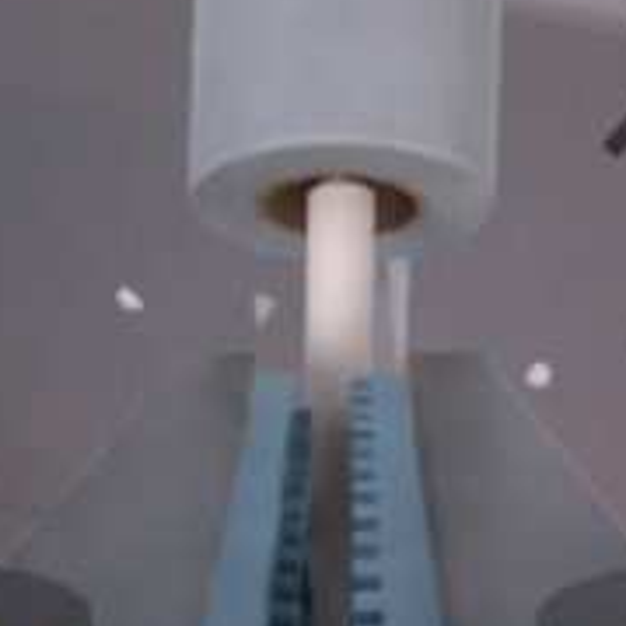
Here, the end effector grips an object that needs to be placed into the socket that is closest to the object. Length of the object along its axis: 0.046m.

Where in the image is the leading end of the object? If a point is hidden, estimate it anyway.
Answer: (341, 188)

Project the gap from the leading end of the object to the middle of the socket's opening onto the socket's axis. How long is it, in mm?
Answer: 0.2 mm

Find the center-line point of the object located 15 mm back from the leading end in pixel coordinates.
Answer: (337, 427)

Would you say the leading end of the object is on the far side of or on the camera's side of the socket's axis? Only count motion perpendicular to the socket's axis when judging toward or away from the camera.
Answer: camera's side

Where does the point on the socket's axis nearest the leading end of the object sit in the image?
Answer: (340, 210)

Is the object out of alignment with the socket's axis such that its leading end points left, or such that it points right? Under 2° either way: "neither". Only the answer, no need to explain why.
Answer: neither

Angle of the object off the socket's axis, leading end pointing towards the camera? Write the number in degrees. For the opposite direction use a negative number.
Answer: 1.5

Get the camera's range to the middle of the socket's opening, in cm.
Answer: 12.8 cm

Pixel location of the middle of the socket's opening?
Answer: (340, 207)

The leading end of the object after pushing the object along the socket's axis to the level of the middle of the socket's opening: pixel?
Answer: (341, 185)

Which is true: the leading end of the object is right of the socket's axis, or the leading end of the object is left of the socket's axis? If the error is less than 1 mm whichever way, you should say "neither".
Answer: neither

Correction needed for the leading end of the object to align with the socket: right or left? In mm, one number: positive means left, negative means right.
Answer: 0.0
